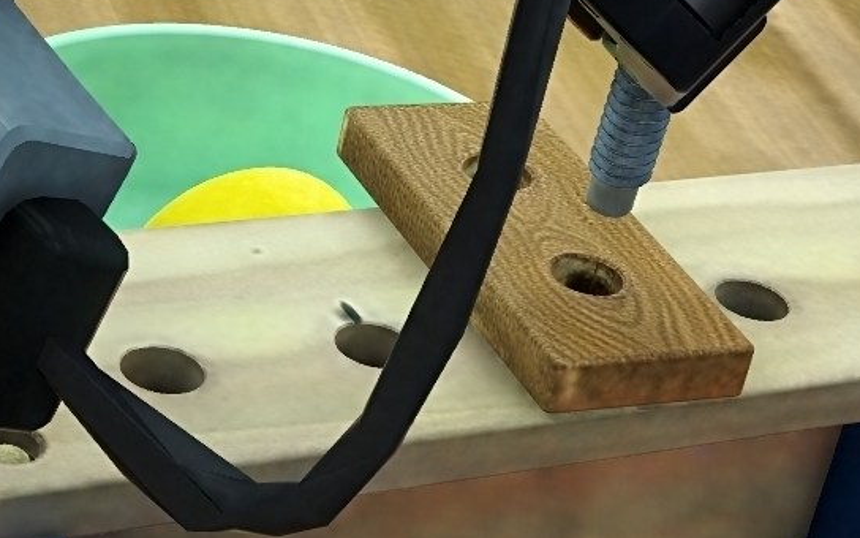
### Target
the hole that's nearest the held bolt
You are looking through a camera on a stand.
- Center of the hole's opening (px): (587, 274)
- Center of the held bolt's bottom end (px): (608, 203)
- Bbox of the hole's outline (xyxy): [550, 254, 624, 294]
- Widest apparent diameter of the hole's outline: 75 px
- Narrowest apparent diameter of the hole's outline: 36 px
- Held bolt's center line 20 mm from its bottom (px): (636, 114)
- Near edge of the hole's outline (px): (582, 291)
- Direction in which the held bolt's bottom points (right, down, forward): [-0.20, 0.74, 0.64]
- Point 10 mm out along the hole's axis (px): (600, 225)
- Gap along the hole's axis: 0.015 m
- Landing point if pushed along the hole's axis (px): (588, 279)
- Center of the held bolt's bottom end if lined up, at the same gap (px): (607, 198)

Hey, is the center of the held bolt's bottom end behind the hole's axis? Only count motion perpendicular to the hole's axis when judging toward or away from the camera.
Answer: No

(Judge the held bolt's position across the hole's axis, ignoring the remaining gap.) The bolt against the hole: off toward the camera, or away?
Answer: toward the camera

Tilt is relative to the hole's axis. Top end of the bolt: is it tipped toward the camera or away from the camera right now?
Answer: toward

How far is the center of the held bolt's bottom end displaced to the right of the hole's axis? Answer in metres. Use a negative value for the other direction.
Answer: 0.000

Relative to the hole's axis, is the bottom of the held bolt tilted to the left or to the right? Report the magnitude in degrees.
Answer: Left, 2°

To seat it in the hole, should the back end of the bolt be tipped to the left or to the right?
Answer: left
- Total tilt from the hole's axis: 11°
